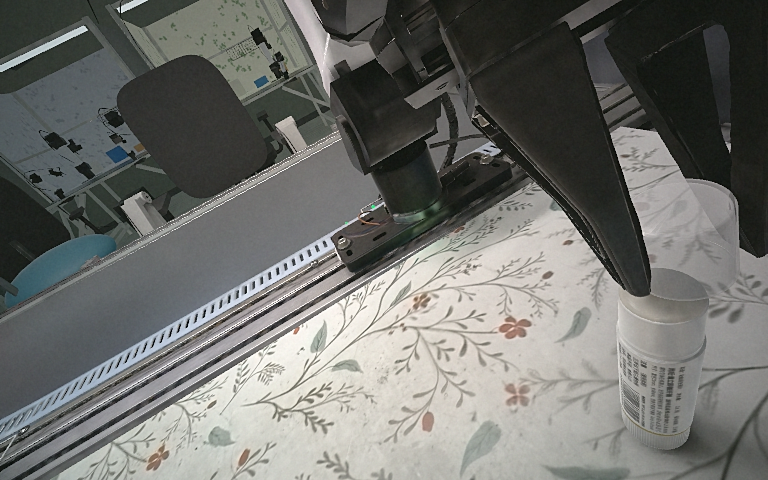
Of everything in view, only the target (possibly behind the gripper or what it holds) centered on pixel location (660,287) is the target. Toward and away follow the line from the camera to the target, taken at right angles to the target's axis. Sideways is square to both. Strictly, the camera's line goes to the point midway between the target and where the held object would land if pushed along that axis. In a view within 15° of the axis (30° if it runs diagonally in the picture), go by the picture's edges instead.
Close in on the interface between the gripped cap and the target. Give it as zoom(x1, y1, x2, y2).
zoom(558, 120, 768, 330)
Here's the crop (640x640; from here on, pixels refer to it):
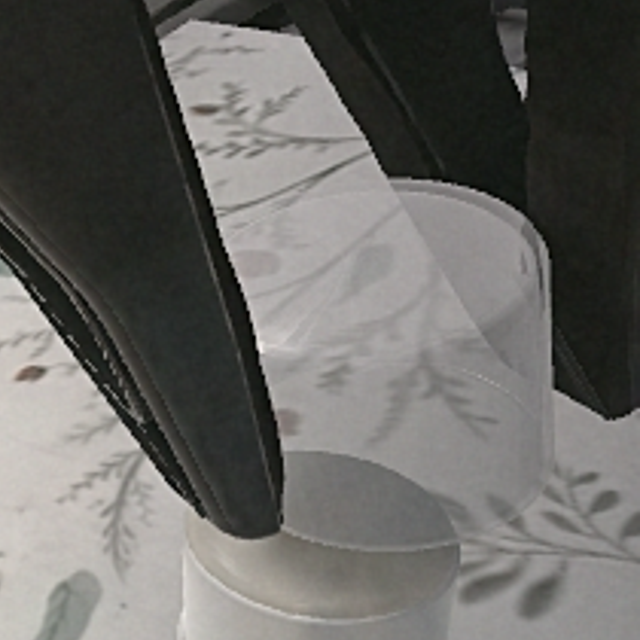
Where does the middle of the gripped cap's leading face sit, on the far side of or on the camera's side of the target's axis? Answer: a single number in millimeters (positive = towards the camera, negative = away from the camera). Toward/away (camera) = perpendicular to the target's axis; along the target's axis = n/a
-3.3
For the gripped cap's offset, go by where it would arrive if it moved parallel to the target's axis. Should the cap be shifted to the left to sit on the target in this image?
Yes
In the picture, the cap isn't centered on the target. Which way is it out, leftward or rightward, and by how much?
Rightward, 4.2 mm
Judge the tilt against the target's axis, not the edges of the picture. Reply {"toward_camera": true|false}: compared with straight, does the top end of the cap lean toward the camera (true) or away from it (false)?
{"toward_camera": true}
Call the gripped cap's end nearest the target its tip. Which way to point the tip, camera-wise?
Toward the camera.
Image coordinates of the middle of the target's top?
[313, 510]
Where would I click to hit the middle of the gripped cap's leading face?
[370, 448]
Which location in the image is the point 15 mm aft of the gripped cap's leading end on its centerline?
[357, 344]
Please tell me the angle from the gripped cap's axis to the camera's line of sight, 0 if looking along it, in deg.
41
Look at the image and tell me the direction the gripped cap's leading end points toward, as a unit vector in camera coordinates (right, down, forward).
[0.52, 0.69, 0.50]
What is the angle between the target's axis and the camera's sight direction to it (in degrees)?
43
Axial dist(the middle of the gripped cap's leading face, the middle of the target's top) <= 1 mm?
No
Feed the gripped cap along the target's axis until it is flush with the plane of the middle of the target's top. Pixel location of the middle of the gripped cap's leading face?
[366, 493]
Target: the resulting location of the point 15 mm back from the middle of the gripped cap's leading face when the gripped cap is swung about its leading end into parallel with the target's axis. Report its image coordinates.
[381, 335]
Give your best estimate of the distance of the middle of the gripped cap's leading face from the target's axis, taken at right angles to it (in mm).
5.3
